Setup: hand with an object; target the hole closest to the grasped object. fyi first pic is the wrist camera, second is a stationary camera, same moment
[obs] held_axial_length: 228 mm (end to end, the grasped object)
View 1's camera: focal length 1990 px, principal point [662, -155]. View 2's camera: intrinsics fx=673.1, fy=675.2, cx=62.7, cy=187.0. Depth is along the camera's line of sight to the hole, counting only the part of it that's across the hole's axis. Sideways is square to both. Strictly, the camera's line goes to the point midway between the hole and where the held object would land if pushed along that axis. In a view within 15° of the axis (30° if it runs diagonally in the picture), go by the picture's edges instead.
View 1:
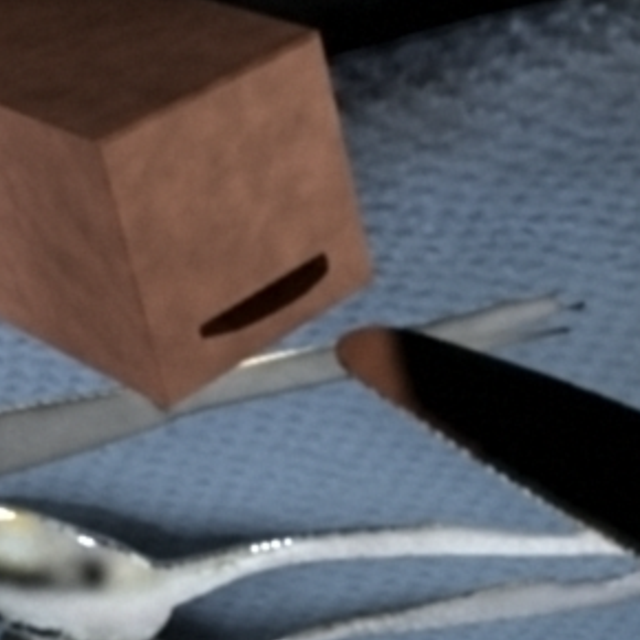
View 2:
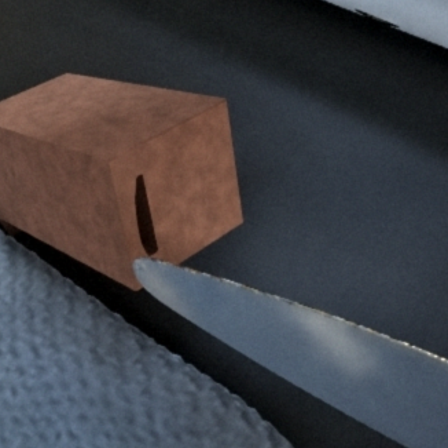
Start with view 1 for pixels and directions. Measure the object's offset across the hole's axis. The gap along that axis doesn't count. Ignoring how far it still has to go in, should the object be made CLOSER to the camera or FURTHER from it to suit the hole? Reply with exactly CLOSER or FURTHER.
CLOSER

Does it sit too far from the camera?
Yes.
